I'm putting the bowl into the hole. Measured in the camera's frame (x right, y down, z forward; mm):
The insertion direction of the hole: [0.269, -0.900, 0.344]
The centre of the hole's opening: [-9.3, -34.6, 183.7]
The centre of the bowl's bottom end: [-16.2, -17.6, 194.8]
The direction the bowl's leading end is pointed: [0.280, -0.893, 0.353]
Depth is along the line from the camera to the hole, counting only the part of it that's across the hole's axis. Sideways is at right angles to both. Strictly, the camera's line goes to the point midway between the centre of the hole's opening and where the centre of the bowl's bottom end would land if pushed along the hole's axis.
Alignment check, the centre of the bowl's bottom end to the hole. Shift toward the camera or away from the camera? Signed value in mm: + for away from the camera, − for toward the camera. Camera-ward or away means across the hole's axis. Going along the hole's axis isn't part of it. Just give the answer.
-16.9
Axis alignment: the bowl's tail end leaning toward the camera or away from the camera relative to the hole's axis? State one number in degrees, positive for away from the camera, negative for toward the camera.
0
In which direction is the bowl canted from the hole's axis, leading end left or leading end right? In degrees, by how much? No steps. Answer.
right, 1 degree
